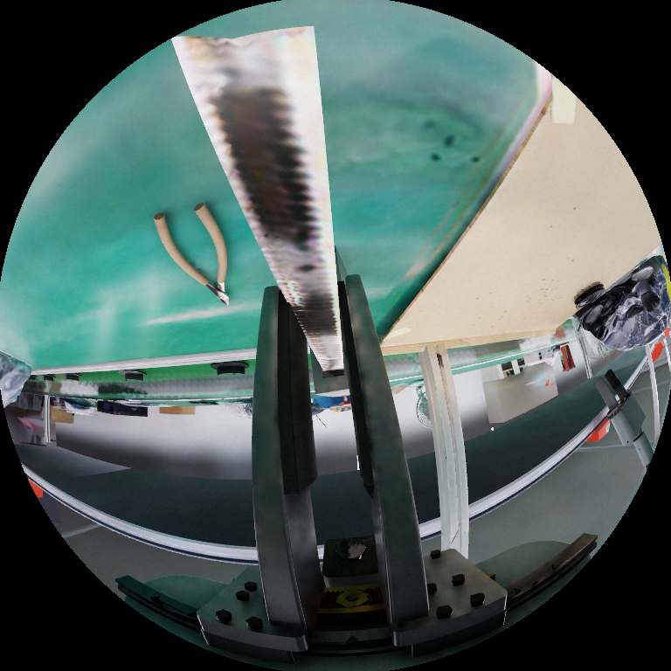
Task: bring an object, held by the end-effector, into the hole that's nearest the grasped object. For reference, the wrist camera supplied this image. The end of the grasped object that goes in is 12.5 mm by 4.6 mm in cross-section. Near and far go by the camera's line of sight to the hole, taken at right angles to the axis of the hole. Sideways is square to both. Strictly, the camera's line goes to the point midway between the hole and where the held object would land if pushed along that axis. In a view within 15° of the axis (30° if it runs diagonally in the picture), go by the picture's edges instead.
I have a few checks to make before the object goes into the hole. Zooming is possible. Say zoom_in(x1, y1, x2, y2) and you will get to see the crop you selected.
zoom_in(280, 320, 380, 420)
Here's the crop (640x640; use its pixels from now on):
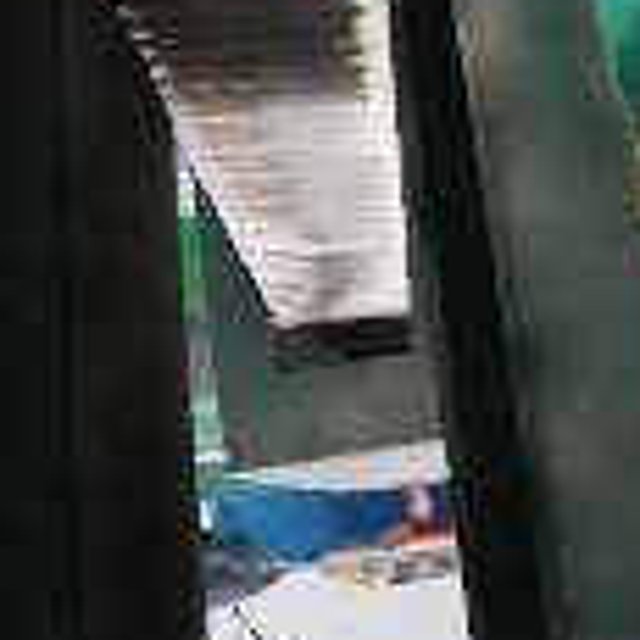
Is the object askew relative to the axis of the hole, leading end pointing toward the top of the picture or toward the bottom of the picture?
down
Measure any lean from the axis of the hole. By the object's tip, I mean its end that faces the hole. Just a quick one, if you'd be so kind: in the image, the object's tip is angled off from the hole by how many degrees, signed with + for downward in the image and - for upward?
+10°
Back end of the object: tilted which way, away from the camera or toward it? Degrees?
Toward the camera, 8°
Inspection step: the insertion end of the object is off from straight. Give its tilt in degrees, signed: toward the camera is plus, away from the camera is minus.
-8°
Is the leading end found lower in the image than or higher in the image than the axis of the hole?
higher
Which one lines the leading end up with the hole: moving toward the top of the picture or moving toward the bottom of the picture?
down
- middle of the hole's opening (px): [339, 336]
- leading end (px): [341, 293]
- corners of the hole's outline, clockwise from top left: [268, 320], [404, 294], [412, 352], [275, 376]
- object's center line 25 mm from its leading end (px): [321, 213]
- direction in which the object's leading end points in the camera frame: [0.05, 0.36, 0.93]
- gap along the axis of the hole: 2.7 mm
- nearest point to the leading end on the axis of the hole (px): [331, 332]
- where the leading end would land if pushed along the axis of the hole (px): [349, 298]
